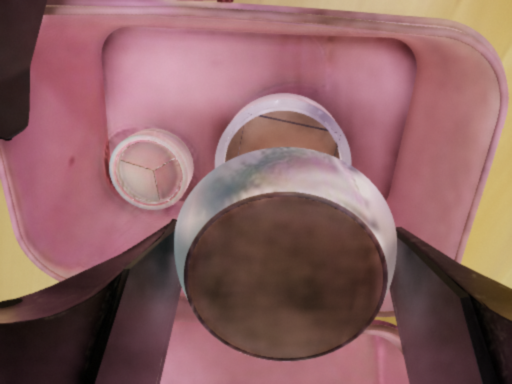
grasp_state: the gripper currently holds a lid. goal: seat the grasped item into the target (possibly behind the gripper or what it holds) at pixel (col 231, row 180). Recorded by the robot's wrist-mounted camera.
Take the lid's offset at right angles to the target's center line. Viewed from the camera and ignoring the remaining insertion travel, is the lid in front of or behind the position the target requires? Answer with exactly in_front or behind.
behind

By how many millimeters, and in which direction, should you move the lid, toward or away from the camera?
14.1 mm toward the camera

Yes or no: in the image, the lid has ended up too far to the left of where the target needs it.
No

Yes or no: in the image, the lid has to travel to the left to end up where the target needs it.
Yes

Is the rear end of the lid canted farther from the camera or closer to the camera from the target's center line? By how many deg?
0°

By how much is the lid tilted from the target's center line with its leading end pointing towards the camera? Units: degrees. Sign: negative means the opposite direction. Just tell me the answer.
0

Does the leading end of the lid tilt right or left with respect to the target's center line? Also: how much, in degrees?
Left, 1°

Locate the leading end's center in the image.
(283, 253)

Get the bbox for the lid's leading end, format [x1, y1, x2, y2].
[173, 147, 396, 339]

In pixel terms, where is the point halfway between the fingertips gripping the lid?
(283, 221)

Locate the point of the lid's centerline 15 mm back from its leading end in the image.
(283, 280)

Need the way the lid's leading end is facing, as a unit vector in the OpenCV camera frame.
[0.05, -0.39, 0.92]

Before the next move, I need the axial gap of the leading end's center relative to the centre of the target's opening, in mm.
23.2 mm

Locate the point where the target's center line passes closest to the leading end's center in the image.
(221, 206)

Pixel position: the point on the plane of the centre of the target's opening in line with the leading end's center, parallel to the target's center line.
(283, 222)

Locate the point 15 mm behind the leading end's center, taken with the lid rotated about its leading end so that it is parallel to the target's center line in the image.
(283, 279)

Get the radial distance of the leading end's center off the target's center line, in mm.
26.9 mm
